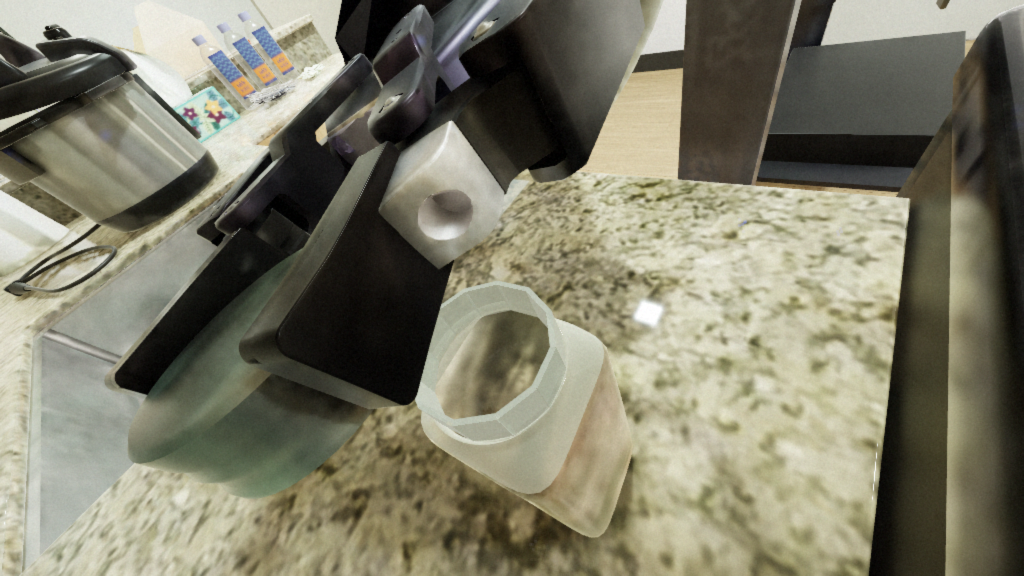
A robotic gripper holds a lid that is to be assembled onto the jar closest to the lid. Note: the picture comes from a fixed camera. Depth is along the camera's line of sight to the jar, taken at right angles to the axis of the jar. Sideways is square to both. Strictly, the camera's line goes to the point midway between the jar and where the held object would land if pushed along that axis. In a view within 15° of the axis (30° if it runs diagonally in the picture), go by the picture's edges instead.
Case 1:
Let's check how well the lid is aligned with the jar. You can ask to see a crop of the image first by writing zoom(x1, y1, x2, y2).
zoom(0, 26, 550, 576)
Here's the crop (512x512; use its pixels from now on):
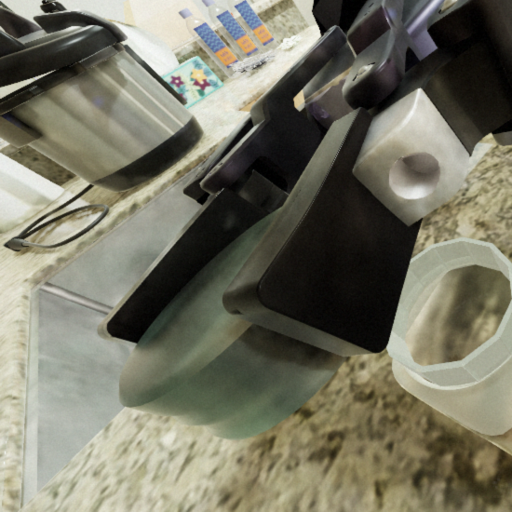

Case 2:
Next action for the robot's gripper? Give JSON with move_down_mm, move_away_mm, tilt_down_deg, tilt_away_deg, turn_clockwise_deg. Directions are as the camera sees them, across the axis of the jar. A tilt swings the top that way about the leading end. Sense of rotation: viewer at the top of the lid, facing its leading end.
{"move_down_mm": -24.5, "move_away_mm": -10.3, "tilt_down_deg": -2, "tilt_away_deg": -12, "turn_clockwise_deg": 0}

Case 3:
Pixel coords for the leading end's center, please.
(303, 319)

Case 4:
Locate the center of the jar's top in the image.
(444, 295)

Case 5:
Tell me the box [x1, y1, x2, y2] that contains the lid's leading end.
[212, 239, 388, 440]

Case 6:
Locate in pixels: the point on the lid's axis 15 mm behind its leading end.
(237, 278)

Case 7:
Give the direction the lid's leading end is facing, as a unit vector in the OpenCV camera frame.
[0.47, 0.64, 0.60]

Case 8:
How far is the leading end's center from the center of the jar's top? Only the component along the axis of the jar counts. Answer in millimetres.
18.9 mm

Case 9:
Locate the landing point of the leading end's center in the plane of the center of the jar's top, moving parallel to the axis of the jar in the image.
(356, 351)

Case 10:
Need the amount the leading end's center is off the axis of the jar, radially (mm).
26.5 mm
